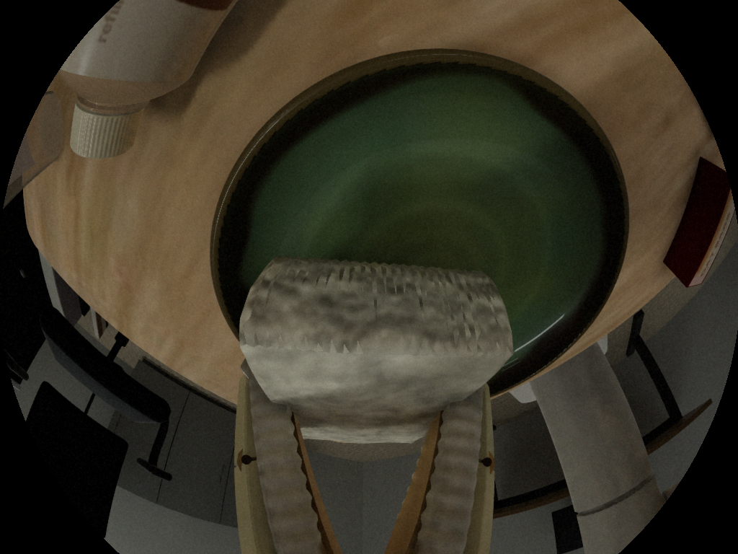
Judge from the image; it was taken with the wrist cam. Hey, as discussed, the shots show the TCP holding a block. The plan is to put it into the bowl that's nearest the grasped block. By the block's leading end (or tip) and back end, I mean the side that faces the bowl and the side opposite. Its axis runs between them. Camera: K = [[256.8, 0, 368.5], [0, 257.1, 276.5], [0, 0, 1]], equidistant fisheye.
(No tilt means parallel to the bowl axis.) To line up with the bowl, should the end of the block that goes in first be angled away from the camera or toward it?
away
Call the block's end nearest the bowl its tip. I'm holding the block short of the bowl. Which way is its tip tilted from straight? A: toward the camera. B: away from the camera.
A
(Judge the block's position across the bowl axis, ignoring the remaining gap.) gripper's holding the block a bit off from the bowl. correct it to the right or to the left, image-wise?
to the right
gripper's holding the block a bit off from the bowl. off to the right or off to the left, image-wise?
to the left
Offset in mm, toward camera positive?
-4.7 mm
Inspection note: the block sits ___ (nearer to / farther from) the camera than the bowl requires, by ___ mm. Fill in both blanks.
Farther from, 4.7 mm
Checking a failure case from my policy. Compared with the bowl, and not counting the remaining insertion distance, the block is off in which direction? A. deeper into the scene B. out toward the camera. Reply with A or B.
A
